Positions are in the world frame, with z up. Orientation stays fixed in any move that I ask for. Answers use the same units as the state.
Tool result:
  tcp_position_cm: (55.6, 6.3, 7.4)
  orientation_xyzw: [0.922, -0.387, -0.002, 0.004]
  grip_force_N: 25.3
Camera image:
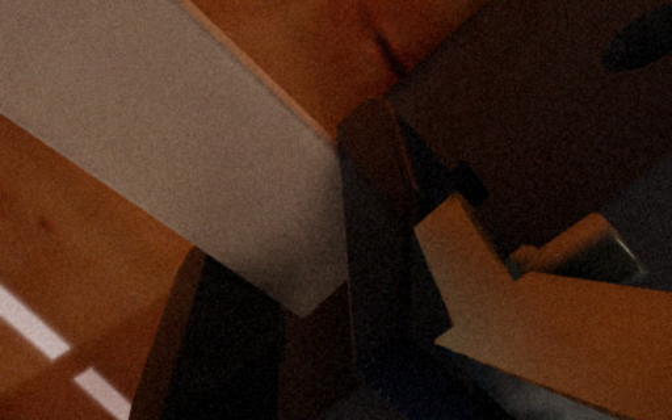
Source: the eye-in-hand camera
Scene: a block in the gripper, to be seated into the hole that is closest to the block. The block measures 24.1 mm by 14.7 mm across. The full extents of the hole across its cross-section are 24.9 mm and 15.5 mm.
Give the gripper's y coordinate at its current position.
6.3
